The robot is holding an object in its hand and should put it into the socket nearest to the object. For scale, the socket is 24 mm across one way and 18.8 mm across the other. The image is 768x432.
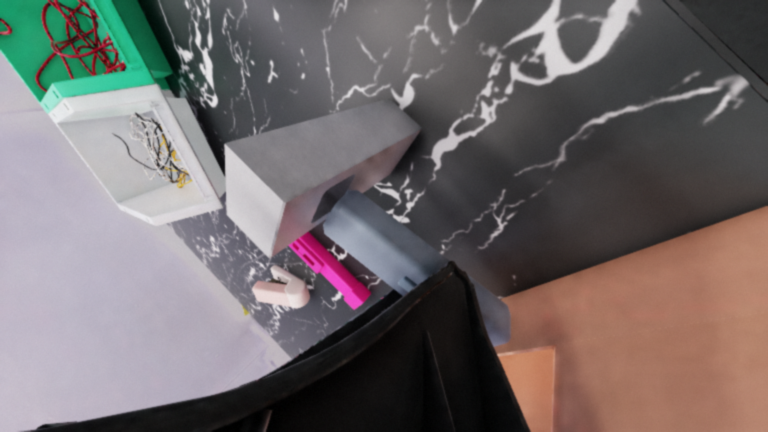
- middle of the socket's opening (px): (332, 199)
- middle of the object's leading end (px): (336, 207)
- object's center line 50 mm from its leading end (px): (421, 274)
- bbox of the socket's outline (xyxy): [309, 172, 357, 225]
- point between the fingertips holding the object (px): (413, 272)
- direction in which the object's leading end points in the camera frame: [-0.79, -0.62, -0.04]
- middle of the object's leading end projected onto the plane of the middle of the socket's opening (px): (334, 206)
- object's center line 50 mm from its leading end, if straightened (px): (416, 285)
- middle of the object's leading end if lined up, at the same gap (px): (334, 201)

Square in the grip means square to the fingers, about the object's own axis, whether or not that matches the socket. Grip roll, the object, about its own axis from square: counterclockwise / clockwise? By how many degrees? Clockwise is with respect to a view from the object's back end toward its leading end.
clockwise, 2°

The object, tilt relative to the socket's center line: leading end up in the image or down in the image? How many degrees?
down, 6°

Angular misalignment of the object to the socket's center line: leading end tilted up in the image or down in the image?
down

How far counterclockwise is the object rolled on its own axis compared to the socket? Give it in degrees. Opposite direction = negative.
-4

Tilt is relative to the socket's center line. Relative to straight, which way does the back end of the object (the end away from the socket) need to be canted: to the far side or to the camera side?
Camera side

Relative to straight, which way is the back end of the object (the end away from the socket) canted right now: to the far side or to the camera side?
Far side

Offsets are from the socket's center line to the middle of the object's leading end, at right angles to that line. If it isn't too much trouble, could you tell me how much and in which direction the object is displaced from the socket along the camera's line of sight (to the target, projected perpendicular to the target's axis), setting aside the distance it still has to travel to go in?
10.3 mm away from the camera

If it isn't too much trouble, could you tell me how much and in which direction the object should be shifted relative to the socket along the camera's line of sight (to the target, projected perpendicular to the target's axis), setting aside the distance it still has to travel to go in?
10.3 mm toward the camera

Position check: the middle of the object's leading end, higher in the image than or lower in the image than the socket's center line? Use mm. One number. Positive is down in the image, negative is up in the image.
1.6

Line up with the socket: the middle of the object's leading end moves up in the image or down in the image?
up
